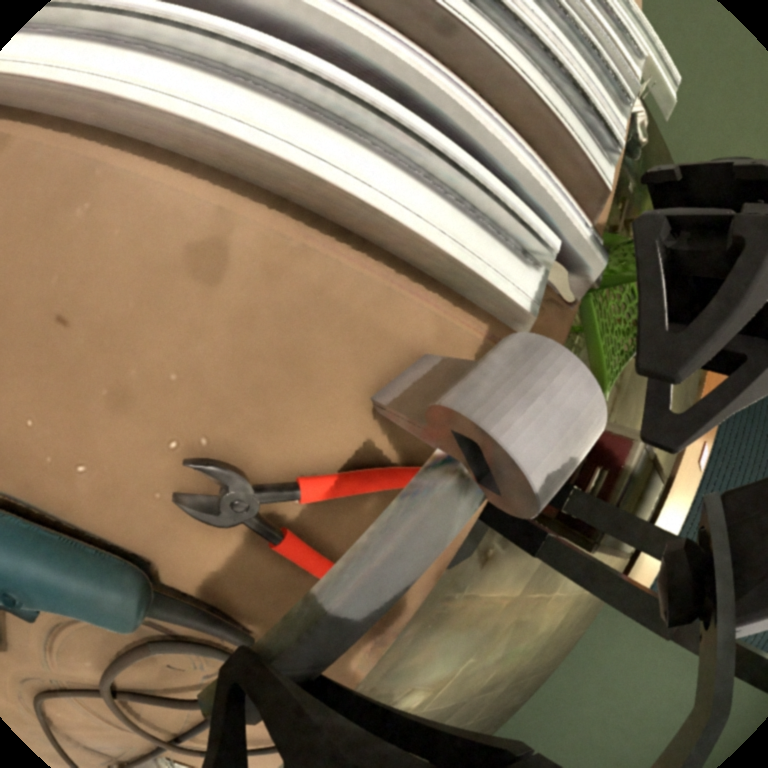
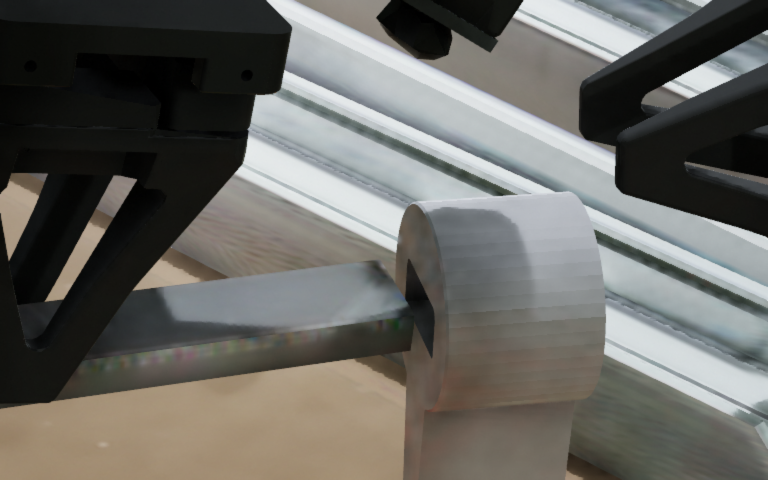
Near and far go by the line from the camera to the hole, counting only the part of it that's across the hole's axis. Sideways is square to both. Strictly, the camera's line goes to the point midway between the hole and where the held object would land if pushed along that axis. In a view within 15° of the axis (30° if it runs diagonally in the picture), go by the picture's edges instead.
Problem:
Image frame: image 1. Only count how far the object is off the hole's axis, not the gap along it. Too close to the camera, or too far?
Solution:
Too close.
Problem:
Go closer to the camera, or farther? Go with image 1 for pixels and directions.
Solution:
Farther.
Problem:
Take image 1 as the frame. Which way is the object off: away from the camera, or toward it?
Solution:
toward
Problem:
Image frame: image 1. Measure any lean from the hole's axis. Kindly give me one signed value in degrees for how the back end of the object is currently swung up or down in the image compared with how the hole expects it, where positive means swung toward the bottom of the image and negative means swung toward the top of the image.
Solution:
+8°
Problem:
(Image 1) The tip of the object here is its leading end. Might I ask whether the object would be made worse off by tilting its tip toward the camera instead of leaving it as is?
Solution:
Yes
